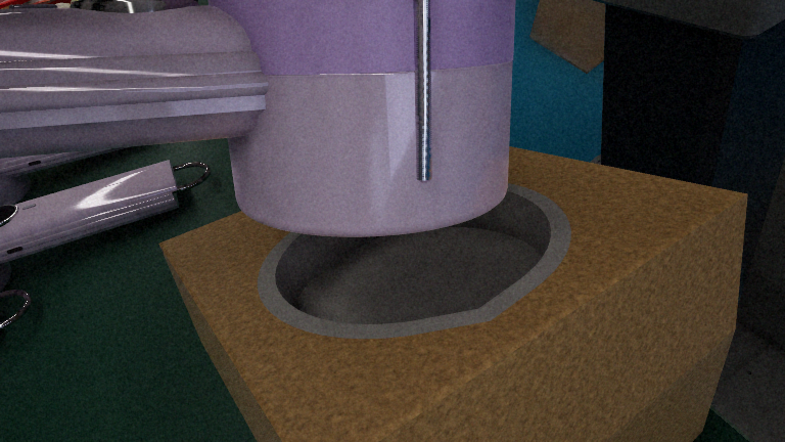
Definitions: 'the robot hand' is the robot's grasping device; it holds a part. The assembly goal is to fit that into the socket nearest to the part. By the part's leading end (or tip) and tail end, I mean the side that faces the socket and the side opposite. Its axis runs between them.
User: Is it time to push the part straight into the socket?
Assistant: Not yet. Tilt the part's tail end 10 degrees left and 5 degrees to the near side, pivoting on its leading end. Move the part 6.2 mm right. Then slide it straight in.
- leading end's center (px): (373,192)
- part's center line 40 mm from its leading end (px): (364,13)
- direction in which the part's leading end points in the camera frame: [0.03, 0.94, 0.33]
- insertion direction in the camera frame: [0.19, 0.89, 0.41]
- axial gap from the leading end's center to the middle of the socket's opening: 14.7 mm
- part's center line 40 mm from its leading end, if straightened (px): (333,18)
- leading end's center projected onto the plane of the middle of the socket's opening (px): (385,245)
